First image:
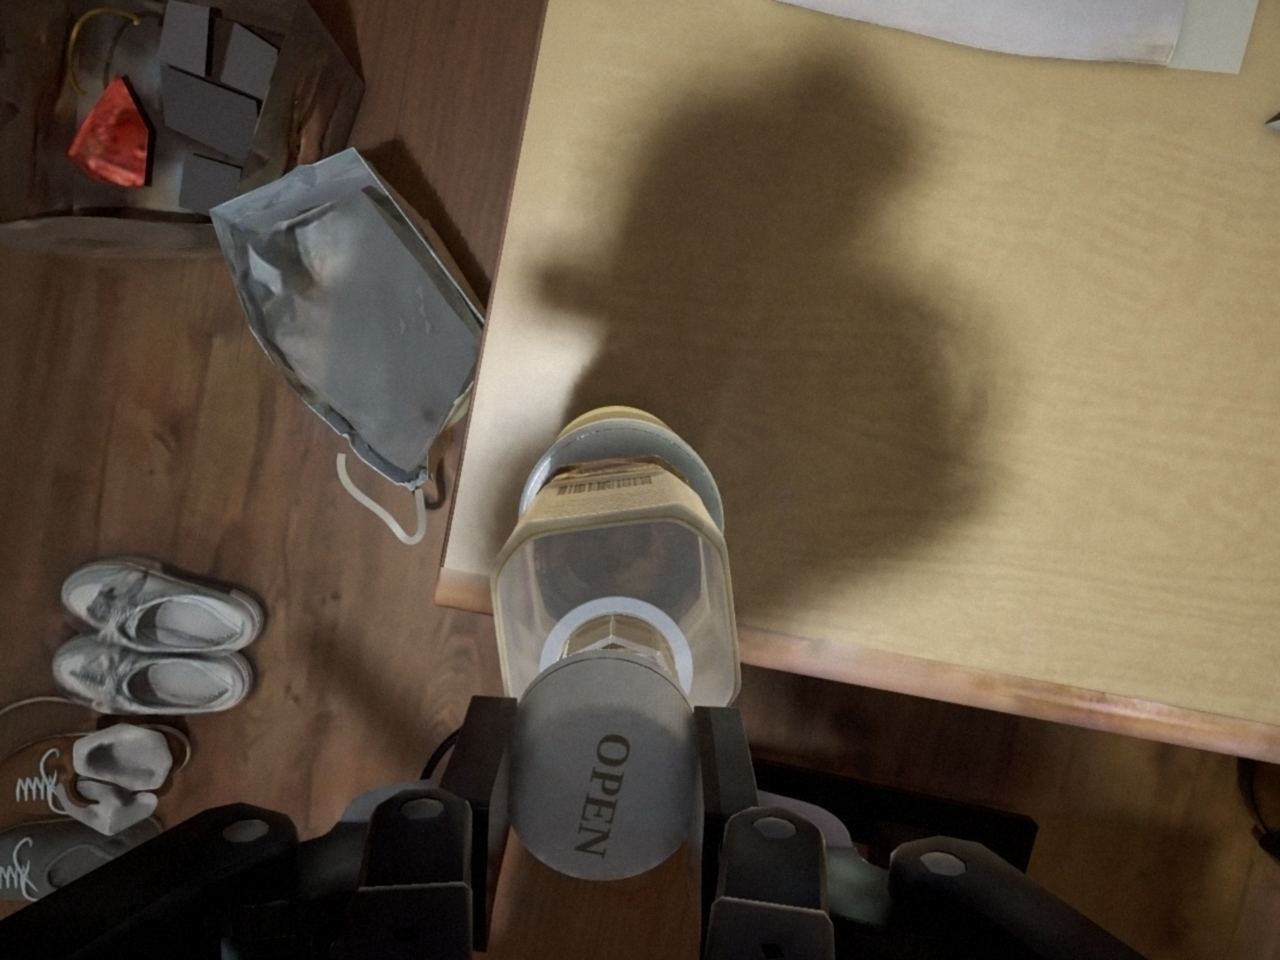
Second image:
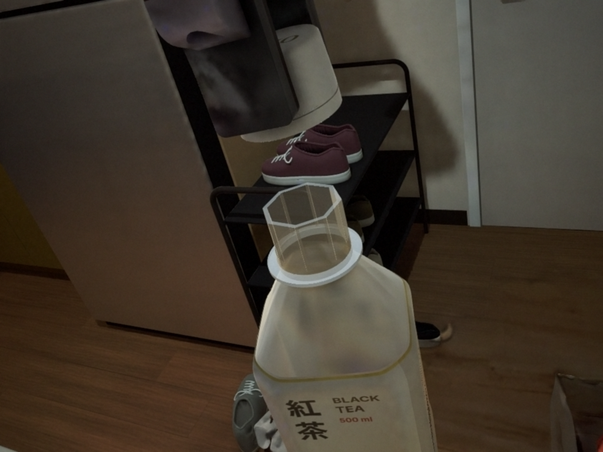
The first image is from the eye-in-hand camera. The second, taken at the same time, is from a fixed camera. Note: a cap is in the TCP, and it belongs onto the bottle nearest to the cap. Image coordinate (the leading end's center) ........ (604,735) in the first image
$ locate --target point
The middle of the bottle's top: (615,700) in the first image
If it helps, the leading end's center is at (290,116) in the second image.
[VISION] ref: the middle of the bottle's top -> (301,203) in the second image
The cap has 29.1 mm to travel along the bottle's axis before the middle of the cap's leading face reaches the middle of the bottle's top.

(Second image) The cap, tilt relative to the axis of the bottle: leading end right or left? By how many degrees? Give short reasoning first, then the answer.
Leading end at (290,116)
10 mm back along its center line: (278,83)
If it were straight, that would be at (282,82)
The difference has a component of 3.3 px left
At about 3.6 px/mm, that's 3.3 / 3.6 = 0.9 mm
Its back end leans asin(0.9 / 10) = 5° that way, so its leading end points right
So: 5 degrees right
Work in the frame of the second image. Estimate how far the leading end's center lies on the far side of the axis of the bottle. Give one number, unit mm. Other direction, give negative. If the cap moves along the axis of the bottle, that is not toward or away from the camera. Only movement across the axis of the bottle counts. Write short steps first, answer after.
The second image: leading end at (290,116), bottle at (301,203)
The first image: leading end at (604,735), bottle at (615,700)
Let g be the gap along the axis, d the offset away from the second image's camera, and s the offset to the right in the second image
s ≈ 3.6 mm
In the second image it looks 25.1 mm out along the axis: 0.86 g + 0.51 d - 0.01 s = 25.1
In the first image it looks -1.7 mm across the axis (right is positive): -0.94 d - 0.35 s = -1.7
Solving: g = 29.0 mm, d = 0.5 mm
So: +0.5
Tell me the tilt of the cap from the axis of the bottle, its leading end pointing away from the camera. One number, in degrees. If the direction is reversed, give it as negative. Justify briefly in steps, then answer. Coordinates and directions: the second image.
If it were straight, the cap would be seen about 68° from end-on
It's seen about 70° from end-on
Its back end leans 70 - 68 = 2° away from the camera, so its leading end points towards the camera
So: -2
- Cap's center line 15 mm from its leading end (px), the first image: (602,777)
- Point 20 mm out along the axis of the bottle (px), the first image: (614,735)
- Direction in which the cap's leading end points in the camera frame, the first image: [-0.01, -0.20, 0.98]
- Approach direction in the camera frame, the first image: [-0.02, -0.11, 0.99]
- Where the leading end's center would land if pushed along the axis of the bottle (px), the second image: (312,200)
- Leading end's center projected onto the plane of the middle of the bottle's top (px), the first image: (607,683)
